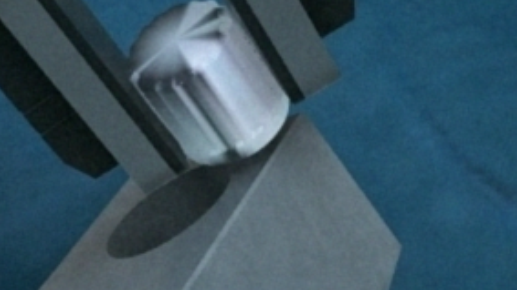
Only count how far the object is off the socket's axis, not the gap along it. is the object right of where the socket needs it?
yes
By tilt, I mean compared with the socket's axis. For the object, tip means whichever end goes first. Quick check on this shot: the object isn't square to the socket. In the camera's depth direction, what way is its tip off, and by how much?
Away from the camera, 28°
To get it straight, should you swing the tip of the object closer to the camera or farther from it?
closer
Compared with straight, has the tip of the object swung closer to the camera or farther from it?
farther
